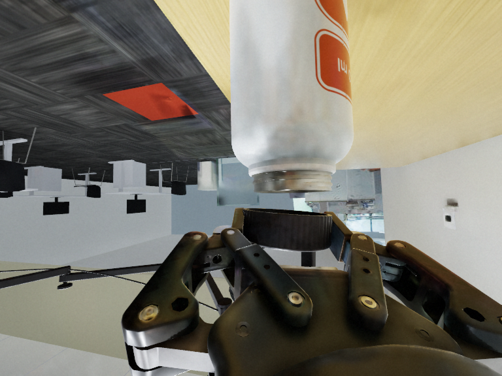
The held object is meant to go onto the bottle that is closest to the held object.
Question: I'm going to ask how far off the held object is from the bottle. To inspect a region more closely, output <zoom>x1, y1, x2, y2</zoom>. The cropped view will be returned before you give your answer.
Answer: <zoom>200, 140, 360, 300</zoom>
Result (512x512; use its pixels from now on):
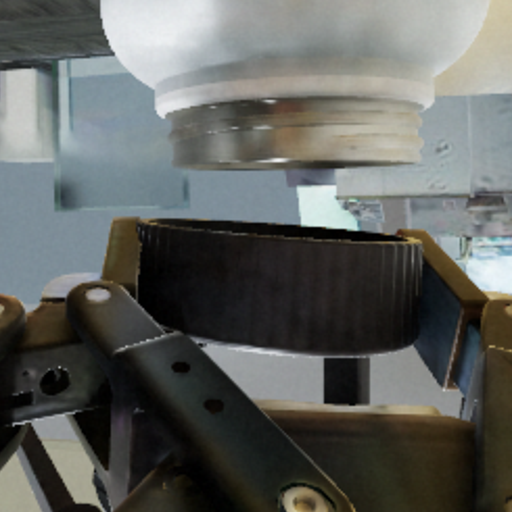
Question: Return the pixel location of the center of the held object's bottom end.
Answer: [274, 228]
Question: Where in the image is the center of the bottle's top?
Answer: [291, 166]
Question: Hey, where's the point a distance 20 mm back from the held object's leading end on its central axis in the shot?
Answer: [269, 310]
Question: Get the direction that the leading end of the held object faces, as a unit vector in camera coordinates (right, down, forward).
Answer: [0.07, -1.00, 0.05]
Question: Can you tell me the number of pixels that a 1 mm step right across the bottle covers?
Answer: 4.2
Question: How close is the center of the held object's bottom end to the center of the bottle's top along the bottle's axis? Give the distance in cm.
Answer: 1.51 cm
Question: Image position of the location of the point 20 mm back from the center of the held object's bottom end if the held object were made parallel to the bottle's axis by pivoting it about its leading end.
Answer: [276, 310]
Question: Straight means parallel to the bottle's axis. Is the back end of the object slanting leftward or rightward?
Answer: It slants leftward.
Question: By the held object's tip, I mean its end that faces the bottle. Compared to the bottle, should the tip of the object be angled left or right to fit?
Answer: Left.
